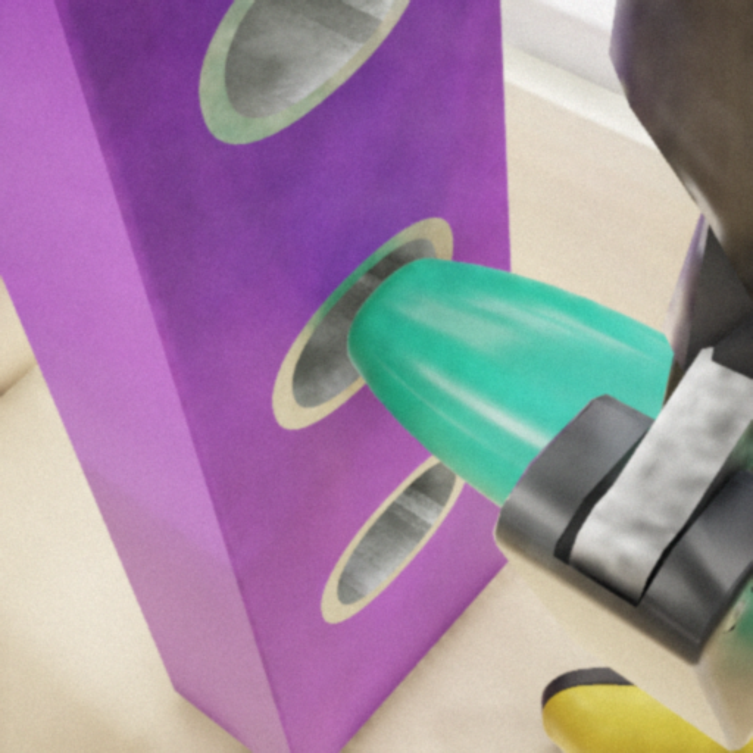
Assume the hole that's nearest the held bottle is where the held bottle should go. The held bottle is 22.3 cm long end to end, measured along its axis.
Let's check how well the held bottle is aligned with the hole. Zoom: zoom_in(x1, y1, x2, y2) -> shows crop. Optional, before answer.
zoom_in(180, 70, 620, 510)
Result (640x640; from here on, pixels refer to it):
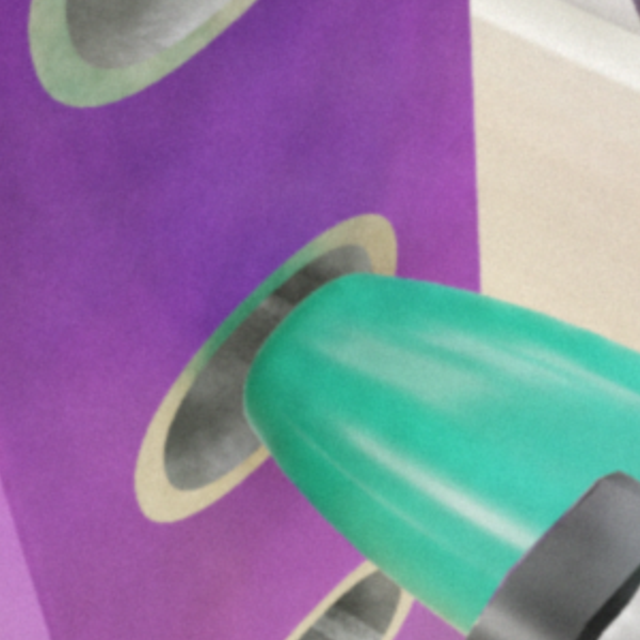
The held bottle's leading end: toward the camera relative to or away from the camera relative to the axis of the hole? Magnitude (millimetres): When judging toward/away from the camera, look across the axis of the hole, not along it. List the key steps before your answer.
Leading end at [289, 336], hole at [271, 367]
Gap along the axis ≈ 0.8 mm
Pushed straight in, it lands at [285, 333]
Its miss has a component of 5.2 px toward the camera
Scale that way ≈ 3.55 px/mm
Offset = 5.2 / 3.55 = 1.5 mm
Answer: 1.5 mm toward
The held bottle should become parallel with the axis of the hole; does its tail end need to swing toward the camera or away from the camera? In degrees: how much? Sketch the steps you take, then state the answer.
If it were straight, the held bottle would be seen about 61° from end-on
It's seen about 65° from end-on
Its tail end leans 65 - 61 = 4° away from the camera, so its leading end points toward the camera
Answer: 4° toward
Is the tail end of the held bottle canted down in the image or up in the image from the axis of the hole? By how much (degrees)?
0°
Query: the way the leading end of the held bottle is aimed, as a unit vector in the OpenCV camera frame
[-0.78, -0.48, 0.41]
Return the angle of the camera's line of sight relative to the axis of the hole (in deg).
61
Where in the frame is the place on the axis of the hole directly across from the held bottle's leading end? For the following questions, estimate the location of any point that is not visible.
[276, 369]
